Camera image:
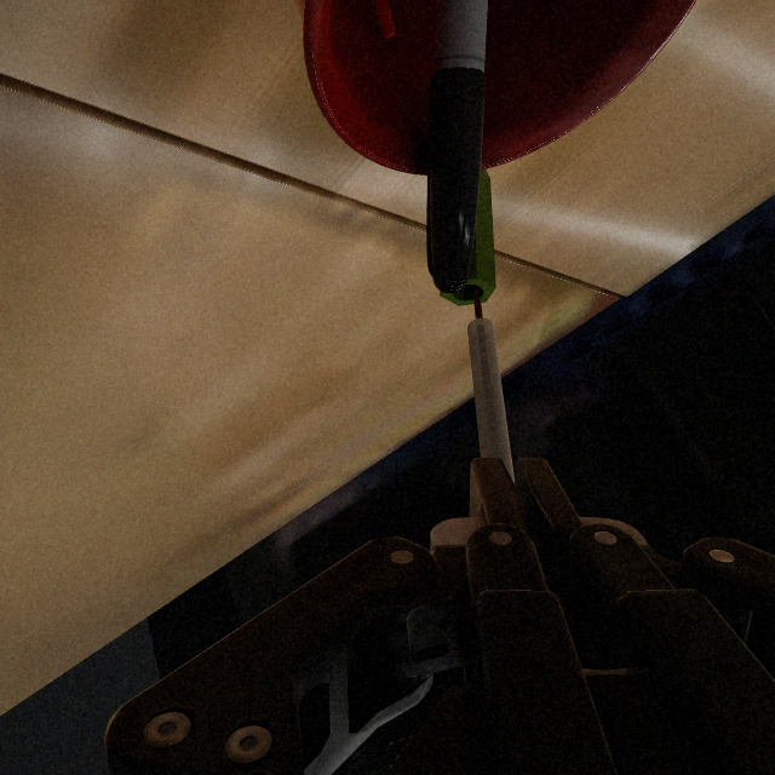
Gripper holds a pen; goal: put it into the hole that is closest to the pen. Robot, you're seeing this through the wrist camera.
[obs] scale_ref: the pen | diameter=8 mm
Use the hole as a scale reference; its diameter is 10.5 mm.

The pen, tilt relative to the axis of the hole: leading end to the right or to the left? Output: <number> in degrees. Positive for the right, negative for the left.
-3
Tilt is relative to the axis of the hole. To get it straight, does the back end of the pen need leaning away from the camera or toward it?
Away from the camera
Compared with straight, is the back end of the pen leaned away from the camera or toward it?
Toward the camera
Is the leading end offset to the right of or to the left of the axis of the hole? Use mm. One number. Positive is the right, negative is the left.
2.7
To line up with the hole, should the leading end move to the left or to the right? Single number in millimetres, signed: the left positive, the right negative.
2.7
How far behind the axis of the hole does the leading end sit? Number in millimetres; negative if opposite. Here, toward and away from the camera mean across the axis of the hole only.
-5.6
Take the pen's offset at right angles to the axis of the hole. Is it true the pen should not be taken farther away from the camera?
No
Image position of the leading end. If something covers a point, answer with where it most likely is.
(476, 291)
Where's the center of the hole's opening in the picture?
(467, 292)
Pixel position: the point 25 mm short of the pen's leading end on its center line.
(482, 349)
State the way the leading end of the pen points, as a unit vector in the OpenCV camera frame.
[0.00, -0.78, 0.63]
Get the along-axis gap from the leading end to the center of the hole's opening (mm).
3.0
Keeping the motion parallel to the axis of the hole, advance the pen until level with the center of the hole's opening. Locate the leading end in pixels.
(475, 283)
